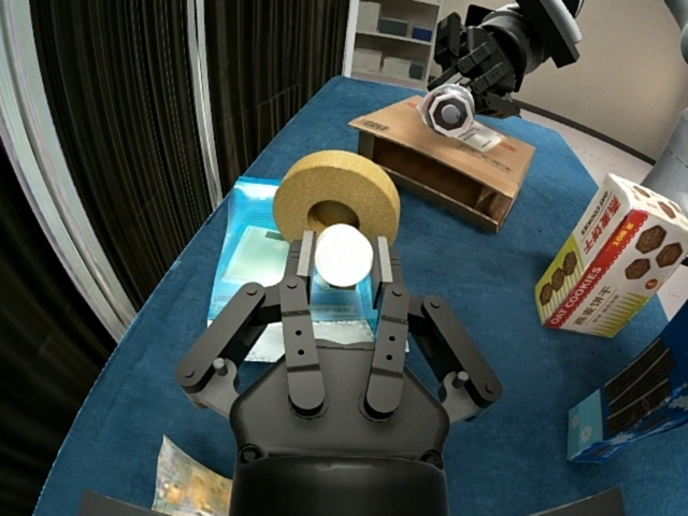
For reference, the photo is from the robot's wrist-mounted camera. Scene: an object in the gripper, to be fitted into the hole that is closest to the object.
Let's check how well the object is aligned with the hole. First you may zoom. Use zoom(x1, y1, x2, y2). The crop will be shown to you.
zoom(290, 160, 430, 300)
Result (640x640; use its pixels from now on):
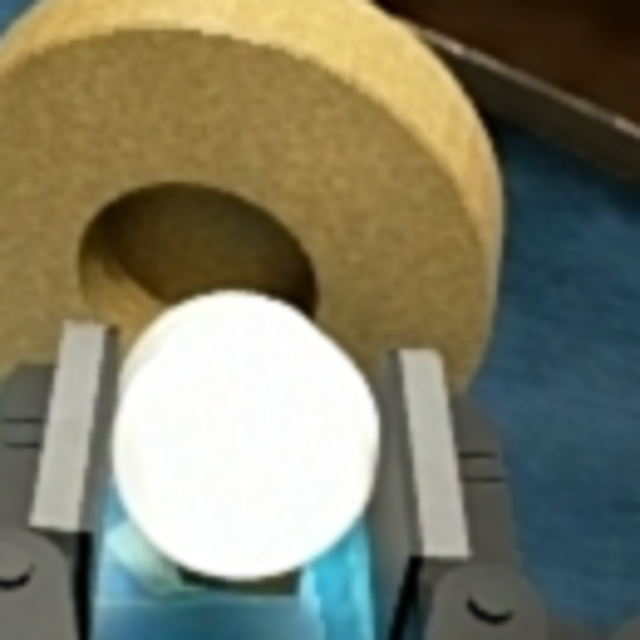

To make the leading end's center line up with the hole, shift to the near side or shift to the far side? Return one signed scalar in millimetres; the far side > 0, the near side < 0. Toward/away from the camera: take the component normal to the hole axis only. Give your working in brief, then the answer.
Leading end at (229,403), hole at (196,284)
Gap along the axis ≈ 30.8 mm
Pushed straight in, it lands at (270,265)
Its miss has a component of 40.9 px to the near side
Scale that way ≈ 5.02 px/mm
Offset = 40.9 / 5.02 = 8.1 mm
Final answer: 8.1

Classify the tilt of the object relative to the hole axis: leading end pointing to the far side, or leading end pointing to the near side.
far side

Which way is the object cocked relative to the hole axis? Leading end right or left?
left
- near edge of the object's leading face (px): (255,293)
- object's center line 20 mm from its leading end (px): (244,446)
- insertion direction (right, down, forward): [0.19, -0.69, 0.69]
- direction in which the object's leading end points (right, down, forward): [-0.10, -0.30, 0.95]
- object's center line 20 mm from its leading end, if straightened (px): (198,509)
